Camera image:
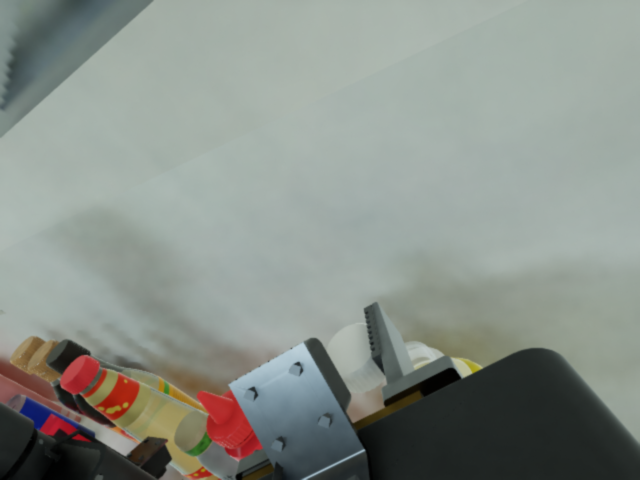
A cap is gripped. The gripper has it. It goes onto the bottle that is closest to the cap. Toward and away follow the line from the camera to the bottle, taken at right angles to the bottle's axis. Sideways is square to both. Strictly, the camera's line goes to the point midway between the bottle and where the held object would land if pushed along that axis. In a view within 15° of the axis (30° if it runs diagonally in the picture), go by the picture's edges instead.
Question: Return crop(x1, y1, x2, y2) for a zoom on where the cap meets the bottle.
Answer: crop(310, 340, 450, 480)
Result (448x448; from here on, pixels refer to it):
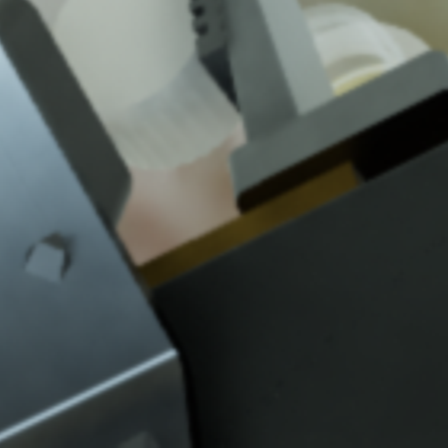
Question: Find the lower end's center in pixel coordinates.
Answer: (176, 78)
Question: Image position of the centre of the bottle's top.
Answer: (317, 72)
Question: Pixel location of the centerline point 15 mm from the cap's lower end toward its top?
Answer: (127, 26)
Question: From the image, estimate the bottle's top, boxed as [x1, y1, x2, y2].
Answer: [246, 3, 391, 146]
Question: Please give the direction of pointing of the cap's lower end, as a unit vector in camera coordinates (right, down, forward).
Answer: [0.54, 0.66, 0.52]
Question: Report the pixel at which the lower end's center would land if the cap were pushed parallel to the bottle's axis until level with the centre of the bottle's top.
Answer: (237, 142)
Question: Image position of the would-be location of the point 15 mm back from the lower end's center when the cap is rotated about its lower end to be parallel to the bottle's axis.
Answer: (128, 27)
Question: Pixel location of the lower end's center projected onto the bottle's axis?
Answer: (261, 5)
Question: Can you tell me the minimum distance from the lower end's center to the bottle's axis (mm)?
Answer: 17 mm
